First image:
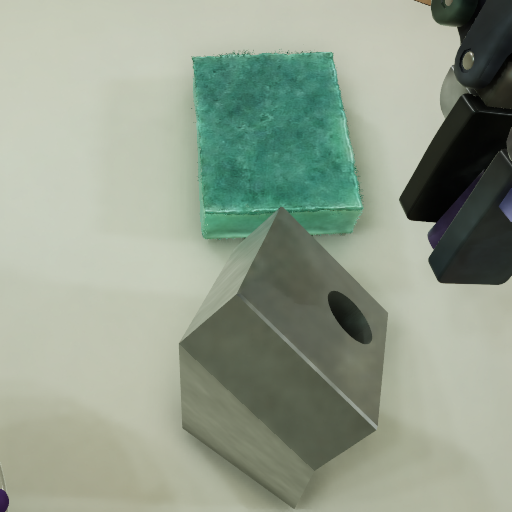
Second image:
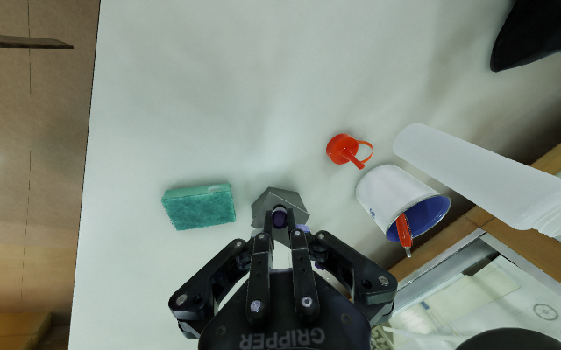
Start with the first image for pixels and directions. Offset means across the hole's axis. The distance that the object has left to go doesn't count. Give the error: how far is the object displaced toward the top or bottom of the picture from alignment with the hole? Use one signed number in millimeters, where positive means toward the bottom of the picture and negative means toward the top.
+2.1 mm
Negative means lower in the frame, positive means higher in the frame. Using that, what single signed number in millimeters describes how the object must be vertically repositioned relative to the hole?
+2.1 mm
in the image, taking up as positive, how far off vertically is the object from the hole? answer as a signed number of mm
-2.1 mm
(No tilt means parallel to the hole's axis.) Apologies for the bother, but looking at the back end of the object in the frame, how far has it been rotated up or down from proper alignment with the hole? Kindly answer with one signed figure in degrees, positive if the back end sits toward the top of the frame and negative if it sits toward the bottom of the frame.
+5.2°
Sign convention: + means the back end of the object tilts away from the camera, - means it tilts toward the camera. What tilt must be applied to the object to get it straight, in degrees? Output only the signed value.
+5.3
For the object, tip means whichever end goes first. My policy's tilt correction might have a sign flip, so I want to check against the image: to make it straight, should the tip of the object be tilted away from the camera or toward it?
The tip should be tilted toward the camera.
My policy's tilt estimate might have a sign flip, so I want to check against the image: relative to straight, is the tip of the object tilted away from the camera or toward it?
The tip is tilted away from the camera.
